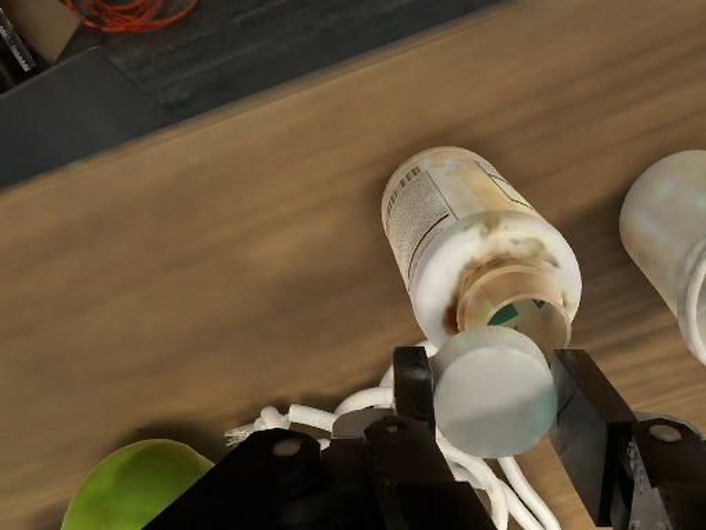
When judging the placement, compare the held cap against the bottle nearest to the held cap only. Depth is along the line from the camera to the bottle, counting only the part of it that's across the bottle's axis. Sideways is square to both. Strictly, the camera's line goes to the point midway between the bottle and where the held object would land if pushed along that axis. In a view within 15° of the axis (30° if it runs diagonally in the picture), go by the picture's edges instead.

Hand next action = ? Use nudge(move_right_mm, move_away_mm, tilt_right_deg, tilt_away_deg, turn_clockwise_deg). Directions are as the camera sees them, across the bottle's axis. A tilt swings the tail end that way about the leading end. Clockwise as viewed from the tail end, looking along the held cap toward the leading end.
nudge(11.9, -3.7, 3, 8, 0)
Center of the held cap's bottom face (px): x=487, y=381
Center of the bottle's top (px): x=525, y=337
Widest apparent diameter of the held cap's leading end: 123 px
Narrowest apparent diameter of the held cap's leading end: 109 px
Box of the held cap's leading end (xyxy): [426, 324, 548, 434]
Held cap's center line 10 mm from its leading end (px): x=494, y=402
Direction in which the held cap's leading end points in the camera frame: [0.03, -0.30, 0.95]
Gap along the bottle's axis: 3 mm
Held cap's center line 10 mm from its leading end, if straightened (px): x=498, y=406
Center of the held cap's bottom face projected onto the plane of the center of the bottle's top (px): x=483, y=373
